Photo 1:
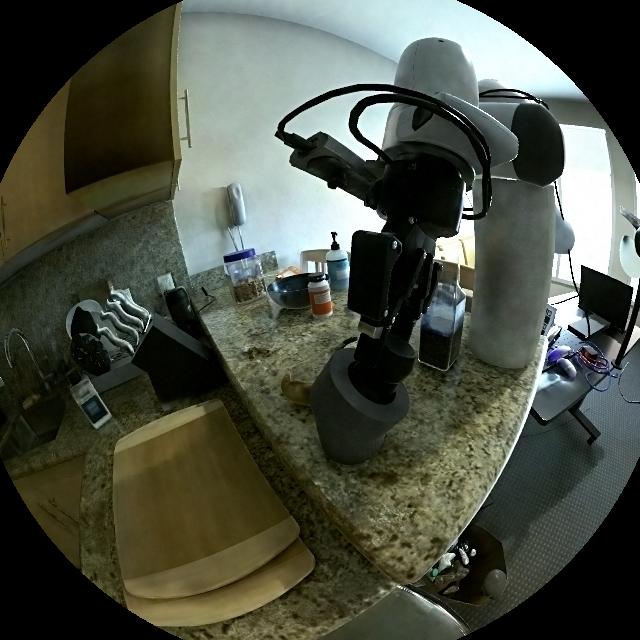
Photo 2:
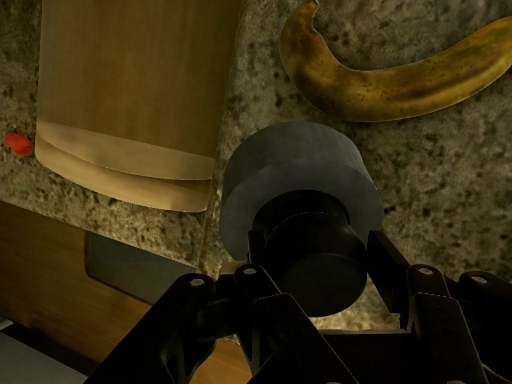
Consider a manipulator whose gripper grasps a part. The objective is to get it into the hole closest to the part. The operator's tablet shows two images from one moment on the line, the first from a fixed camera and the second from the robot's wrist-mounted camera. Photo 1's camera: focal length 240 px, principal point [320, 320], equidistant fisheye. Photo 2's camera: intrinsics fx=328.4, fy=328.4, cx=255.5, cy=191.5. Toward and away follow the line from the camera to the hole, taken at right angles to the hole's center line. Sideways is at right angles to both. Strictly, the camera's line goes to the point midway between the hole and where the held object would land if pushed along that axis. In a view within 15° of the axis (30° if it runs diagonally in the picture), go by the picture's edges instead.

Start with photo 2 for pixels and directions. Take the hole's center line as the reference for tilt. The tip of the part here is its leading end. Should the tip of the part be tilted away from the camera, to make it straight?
No
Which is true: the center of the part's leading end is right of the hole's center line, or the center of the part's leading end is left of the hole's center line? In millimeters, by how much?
right, 2.5 mm
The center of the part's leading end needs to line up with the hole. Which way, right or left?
left
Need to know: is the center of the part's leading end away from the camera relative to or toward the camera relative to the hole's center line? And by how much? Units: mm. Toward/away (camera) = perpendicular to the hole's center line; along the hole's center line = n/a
toward, 0.4 mm
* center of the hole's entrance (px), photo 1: [372, 381]
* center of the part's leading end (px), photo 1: [375, 377]
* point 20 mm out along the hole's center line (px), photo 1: [384, 367]
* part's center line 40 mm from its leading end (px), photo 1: [395, 345]
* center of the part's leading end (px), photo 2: [305, 232]
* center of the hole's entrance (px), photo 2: [300, 229]
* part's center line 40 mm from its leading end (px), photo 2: [318, 283]
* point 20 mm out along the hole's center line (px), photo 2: [305, 254]
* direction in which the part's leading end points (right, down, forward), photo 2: [-0.02, -0.50, 0.86]
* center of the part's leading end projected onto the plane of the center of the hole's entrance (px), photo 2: [304, 227]
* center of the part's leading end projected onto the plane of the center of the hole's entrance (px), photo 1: [373, 379]
